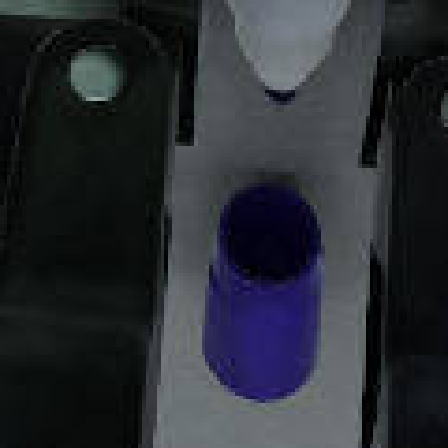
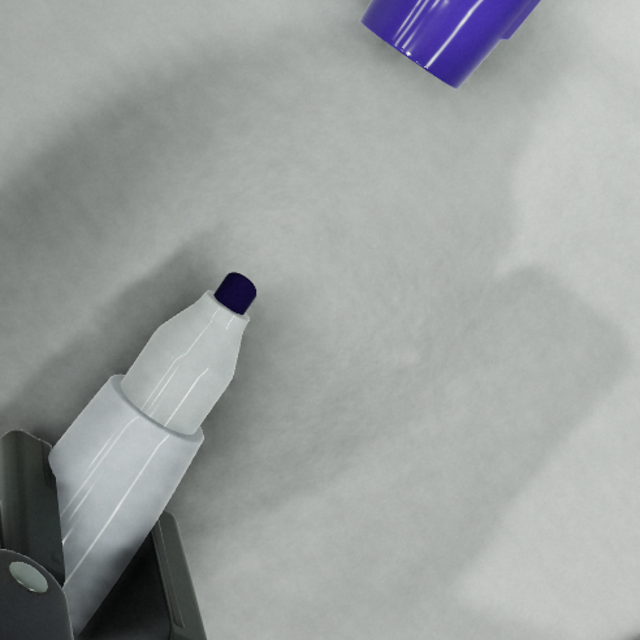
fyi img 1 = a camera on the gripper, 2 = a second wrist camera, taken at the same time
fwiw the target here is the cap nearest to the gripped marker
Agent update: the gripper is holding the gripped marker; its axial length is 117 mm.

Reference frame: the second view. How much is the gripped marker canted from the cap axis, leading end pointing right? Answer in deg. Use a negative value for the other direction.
-1
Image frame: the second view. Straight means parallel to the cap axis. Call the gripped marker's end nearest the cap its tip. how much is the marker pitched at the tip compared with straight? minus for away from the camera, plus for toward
-2°
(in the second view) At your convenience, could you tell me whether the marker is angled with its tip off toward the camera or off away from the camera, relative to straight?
Away
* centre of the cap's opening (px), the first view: (269, 233)
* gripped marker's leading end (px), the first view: (283, 94)
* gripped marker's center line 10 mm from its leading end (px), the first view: (286, 49)
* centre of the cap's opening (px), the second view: (408, 55)
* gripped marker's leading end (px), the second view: (247, 276)
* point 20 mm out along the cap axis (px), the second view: (309, 191)
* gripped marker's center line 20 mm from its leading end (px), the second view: (163, 398)
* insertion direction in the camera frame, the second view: [0.54, -0.77, -0.35]
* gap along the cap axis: 33 mm
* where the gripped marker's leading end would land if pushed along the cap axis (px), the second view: (406, 54)
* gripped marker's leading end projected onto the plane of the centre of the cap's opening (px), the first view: (270, 233)
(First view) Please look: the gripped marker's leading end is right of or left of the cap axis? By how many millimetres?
0 mm
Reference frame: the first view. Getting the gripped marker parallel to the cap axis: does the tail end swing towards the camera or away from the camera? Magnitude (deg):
2° away
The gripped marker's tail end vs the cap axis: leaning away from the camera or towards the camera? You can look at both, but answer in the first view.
towards
